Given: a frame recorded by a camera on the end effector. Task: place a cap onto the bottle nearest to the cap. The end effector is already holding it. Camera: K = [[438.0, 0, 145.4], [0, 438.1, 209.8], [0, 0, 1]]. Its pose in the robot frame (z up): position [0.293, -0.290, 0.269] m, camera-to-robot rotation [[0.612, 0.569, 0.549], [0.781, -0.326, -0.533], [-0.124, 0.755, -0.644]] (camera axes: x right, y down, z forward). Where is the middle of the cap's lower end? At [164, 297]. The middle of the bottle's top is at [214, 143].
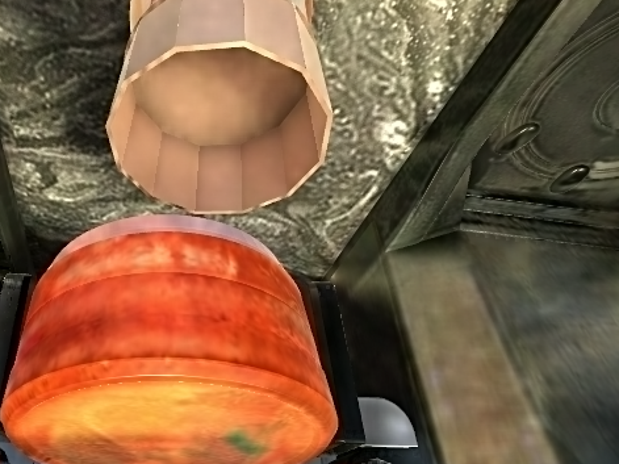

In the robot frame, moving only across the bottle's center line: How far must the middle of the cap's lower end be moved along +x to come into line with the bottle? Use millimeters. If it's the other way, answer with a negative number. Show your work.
Move right ≈ 10.8 mm, along [0.59, 0.80, 0.00]
Move to the far side ≈ -23.2 mm, along [0.80, -0.59, 0.00]
x: 10.8 × 0.59 + -23.2 × 0.8 = -12.2 mm
Final answer: -12.2

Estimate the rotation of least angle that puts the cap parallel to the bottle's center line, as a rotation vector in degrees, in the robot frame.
[7, 0, 0]

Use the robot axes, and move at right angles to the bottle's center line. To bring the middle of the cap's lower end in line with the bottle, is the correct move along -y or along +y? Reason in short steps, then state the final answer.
Move right ≈ 10.8 mm, along [0.59, 0.80, 0.00]
Move to the far side ≈ -23.2 mm, along [0.80, -0.59, 0.00]
y: 10.8 × 0.8 + -23.2 × -0.59 = 22.3 mm
Final answer: +y

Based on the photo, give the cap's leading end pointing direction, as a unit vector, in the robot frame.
[0.00, -0.12, -0.99]

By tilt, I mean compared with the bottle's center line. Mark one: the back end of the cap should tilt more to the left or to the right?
left

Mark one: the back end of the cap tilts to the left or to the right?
right

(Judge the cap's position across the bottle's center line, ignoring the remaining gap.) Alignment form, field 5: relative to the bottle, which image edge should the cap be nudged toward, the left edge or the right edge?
Right edge

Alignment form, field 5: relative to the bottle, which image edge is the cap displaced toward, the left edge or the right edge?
Left edge

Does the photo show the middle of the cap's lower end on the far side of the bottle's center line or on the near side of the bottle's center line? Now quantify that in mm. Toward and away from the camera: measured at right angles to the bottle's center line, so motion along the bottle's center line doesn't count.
23.2 mm to the far side

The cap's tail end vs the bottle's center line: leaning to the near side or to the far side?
Near side

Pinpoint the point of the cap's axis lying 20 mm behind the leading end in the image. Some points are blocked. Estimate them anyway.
[165, 365]

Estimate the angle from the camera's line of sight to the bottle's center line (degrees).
41

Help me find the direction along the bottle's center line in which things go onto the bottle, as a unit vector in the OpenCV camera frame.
[0.12, -0.76, 0.64]

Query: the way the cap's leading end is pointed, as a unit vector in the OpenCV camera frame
[0.03, -0.71, 0.71]

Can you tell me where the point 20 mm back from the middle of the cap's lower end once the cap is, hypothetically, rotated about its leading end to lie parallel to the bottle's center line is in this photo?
[157, 367]

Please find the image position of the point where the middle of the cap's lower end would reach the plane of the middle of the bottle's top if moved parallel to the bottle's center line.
[176, 194]
